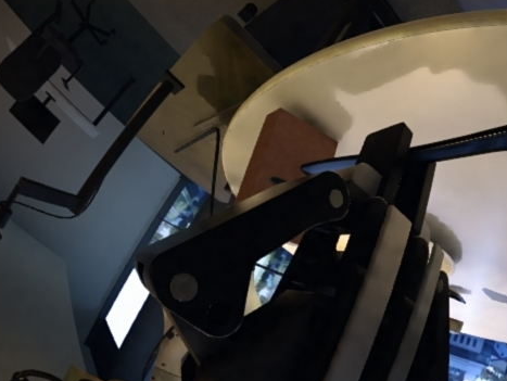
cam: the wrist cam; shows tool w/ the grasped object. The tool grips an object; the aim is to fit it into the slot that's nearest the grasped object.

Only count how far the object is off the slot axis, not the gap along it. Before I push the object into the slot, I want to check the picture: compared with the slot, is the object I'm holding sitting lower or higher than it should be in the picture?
higher

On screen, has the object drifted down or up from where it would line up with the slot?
Up

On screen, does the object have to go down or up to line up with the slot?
Down

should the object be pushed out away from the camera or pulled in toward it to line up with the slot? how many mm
pulled in toward the camera, 2.5 mm

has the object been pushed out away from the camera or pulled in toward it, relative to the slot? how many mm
pushed out away from the camera, 2.5 mm
